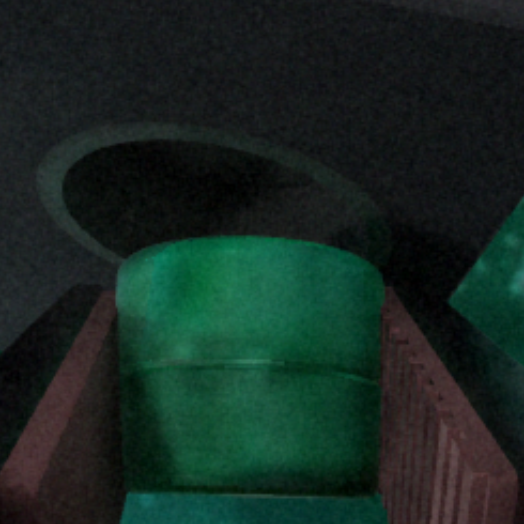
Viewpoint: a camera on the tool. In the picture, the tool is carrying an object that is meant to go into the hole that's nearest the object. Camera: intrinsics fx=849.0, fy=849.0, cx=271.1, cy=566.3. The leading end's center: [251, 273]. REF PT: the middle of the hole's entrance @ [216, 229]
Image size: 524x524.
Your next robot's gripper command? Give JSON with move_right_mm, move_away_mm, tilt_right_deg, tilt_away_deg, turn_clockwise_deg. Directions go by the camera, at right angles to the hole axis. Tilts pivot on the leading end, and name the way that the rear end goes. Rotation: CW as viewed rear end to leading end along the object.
{"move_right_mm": -5.0, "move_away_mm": 3.0, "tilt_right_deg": -8, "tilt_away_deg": -8, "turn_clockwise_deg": 0}
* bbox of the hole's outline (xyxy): [62, 140, 368, 293]
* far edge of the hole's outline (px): [210, 288]
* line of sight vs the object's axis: 75 degrees
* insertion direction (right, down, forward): [0.15, -0.99, 0.08]
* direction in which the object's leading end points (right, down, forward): [0.02, -1.00, -0.07]
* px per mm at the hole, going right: 8.2
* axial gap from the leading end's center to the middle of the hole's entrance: 5.9 mm
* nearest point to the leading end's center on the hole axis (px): [209, 275]
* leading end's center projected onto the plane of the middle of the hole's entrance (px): [258, 226]
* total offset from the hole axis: 5.8 mm
